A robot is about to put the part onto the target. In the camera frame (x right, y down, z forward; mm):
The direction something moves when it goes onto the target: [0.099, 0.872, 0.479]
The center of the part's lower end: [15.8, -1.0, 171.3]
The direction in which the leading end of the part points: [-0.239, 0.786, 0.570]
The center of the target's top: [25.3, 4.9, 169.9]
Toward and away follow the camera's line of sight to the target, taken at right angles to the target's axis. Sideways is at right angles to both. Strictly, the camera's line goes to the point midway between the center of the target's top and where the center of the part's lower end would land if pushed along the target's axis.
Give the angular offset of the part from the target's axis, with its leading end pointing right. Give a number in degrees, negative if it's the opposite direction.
-20
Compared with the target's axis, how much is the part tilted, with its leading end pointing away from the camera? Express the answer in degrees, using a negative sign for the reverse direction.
+6
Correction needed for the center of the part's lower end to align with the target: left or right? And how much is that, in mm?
Right, 9 mm
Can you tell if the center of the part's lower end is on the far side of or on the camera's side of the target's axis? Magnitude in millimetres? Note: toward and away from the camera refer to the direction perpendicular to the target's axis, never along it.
Far side, 3 mm
